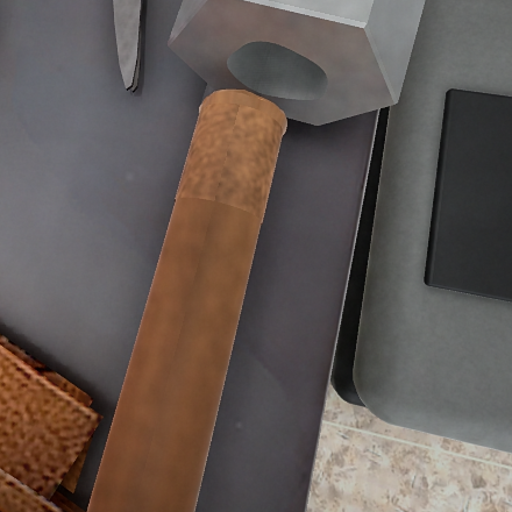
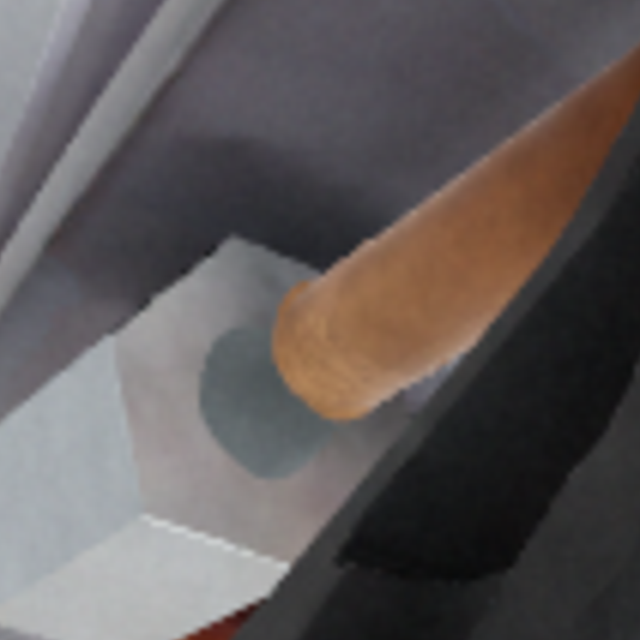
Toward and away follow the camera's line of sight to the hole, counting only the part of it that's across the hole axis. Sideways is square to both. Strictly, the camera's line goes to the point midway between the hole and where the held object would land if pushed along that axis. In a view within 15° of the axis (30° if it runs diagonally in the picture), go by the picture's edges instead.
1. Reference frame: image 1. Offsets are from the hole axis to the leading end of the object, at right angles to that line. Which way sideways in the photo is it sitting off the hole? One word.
left
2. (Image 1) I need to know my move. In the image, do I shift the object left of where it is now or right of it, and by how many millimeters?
Right of it, 4 mm
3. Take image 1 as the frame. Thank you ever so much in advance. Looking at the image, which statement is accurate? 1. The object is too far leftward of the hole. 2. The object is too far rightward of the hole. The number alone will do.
1
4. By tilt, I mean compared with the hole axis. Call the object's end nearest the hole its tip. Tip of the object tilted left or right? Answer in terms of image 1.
Left
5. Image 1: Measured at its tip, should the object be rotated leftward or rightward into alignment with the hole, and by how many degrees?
Rightward, 3°
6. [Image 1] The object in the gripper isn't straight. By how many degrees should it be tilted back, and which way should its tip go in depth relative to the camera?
5°, tip toward the camera
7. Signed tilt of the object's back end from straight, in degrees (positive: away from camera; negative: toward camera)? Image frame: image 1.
-5°
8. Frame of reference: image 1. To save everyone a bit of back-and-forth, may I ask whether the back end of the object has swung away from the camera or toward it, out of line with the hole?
Toward
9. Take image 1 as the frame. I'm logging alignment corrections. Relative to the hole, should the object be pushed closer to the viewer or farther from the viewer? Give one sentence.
It should be pushed closer to the viewer.
